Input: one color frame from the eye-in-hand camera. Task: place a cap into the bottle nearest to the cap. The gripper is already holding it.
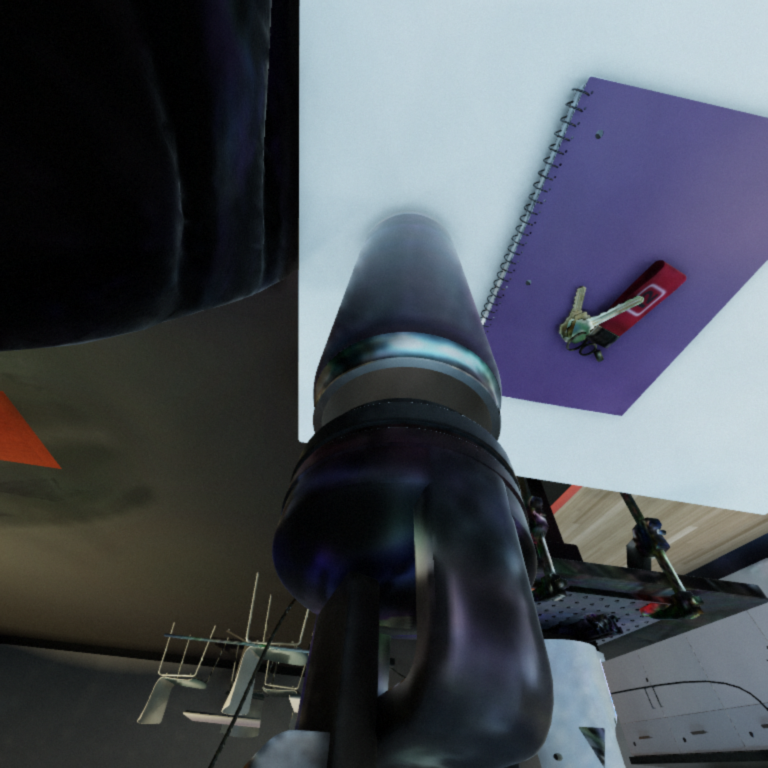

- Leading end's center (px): [403, 475]
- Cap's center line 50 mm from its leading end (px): [399, 625]
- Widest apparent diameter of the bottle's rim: 171 px
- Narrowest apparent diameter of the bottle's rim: 115 px
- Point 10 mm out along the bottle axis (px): [404, 453]
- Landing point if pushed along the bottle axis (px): [403, 438]
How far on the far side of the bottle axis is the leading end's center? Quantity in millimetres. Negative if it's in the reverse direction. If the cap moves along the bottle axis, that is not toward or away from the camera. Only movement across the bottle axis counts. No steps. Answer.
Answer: 3.0
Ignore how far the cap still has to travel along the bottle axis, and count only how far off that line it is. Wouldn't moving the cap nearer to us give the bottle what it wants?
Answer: Yes
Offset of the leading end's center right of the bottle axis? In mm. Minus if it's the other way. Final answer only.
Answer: -0.5
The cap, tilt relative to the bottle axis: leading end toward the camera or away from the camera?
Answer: Away
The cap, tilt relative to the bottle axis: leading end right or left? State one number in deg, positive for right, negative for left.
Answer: 0
